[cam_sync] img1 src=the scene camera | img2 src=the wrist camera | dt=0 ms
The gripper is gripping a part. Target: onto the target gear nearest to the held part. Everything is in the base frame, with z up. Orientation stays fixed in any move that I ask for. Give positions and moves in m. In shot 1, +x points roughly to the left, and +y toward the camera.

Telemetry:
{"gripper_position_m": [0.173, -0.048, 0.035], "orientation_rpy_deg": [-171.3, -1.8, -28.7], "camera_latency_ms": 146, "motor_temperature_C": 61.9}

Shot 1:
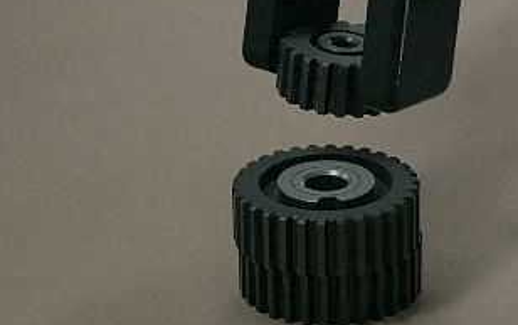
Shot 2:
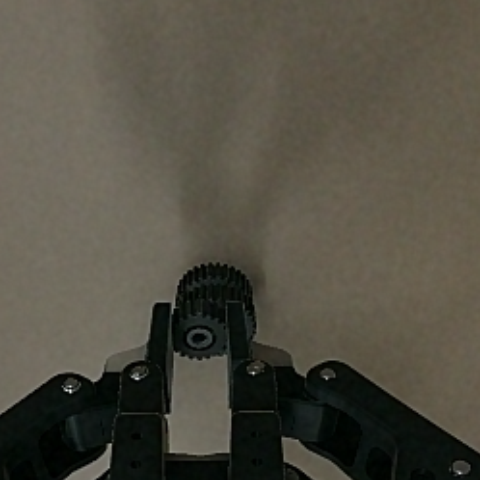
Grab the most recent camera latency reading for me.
146 ms
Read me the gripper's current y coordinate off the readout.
-0.048 m
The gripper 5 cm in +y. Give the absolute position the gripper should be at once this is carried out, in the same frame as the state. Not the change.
[0.173, 0.002, 0.035]
